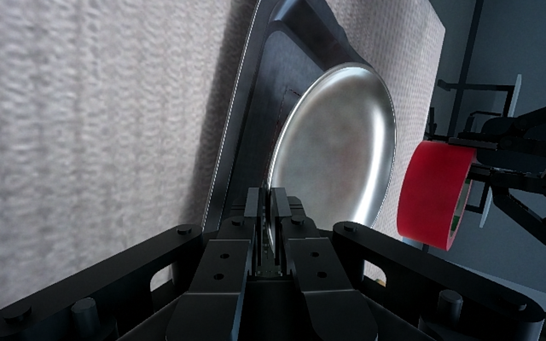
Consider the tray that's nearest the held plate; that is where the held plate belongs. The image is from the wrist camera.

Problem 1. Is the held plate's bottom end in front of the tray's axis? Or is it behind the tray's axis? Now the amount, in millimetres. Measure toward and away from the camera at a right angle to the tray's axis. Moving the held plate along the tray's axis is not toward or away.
In front, 13.3 mm

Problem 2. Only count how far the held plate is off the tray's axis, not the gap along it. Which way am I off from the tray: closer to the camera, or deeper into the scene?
Closer to the camera.

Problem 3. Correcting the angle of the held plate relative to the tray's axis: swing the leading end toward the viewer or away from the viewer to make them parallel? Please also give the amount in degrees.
Toward, 7°

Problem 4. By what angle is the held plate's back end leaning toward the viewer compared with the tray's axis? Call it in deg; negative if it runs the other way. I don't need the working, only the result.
7

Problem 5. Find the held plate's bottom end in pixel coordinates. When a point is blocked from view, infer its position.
(329, 172)

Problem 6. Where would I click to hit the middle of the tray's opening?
(303, 202)

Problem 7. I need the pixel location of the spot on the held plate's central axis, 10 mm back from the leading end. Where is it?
(342, 175)

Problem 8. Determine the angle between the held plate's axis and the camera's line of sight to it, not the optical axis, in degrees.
57°

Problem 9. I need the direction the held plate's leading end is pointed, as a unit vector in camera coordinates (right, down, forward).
[-0.70, -0.22, 0.68]

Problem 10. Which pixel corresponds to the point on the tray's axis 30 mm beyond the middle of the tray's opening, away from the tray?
(340, 214)

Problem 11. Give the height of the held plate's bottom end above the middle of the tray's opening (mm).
20.5 mm

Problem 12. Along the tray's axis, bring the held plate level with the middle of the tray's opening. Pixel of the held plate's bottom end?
(303, 166)

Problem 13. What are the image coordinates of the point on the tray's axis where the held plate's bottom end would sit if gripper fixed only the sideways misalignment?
(327, 210)

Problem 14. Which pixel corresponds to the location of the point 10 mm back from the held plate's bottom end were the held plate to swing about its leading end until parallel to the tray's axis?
(343, 175)
